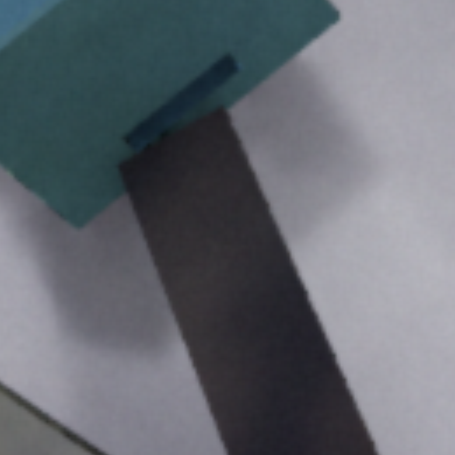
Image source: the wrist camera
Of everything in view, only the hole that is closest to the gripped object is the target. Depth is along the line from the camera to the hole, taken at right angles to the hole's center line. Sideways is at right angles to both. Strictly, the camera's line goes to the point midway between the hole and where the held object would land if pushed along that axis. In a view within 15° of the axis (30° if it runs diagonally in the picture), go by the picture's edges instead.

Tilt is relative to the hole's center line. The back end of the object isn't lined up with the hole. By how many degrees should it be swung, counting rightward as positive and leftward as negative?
+10°
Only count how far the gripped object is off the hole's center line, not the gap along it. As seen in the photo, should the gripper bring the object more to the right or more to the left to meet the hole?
It should bring it more to the right.
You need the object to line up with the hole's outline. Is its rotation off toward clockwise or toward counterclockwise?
It's off toward clockwise.
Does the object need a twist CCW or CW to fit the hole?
It needs a 7° twist CCW.
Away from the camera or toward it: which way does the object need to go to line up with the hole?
toward
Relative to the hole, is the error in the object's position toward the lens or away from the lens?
Away from the lens
